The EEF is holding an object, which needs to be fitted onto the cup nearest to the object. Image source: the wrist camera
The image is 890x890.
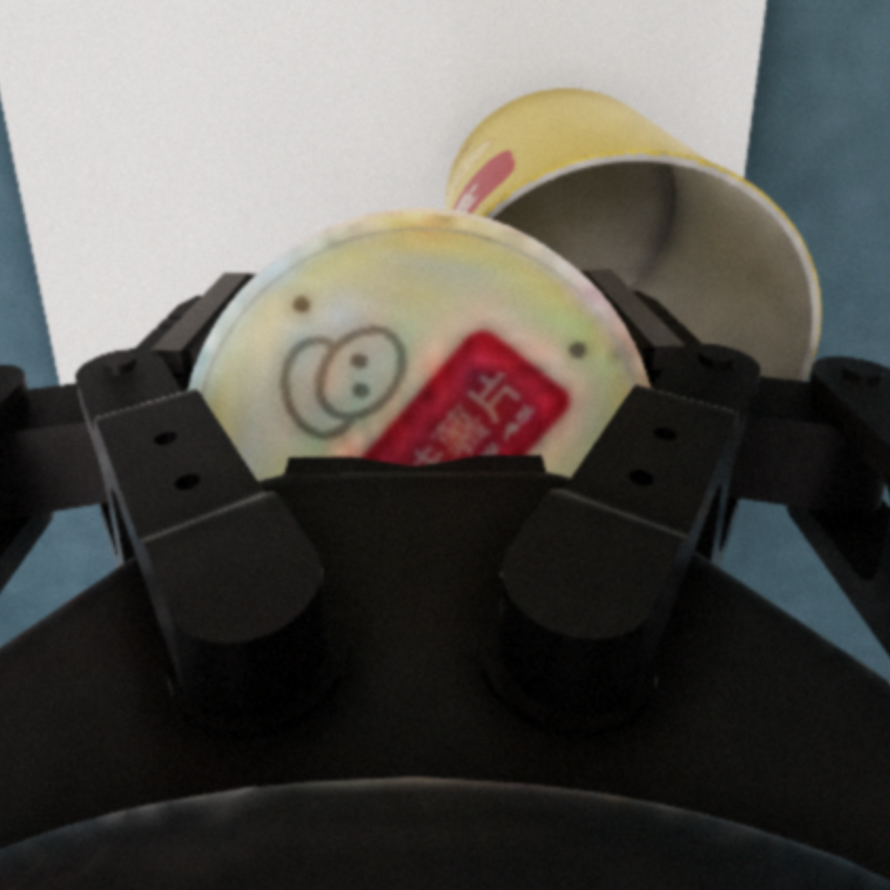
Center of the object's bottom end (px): (419, 427)
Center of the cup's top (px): (621, 340)
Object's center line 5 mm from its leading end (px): (419, 440)
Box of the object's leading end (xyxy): [199, 208, 638, 629]
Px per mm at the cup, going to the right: 5.9
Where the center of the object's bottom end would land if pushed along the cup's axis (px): (423, 377)
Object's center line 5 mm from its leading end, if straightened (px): (417, 446)
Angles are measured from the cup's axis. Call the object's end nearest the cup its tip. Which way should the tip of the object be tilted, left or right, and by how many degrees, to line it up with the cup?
Right, 6 degrees
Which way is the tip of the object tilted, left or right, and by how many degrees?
Left, 6 degrees
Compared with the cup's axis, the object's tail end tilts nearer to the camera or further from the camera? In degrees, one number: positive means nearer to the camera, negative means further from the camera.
11
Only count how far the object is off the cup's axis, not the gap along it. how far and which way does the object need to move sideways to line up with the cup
36 mm right
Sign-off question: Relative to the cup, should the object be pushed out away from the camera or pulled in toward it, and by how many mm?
In toward the camera, 2 mm
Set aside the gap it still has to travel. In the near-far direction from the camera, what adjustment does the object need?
Move it nearer the camera.
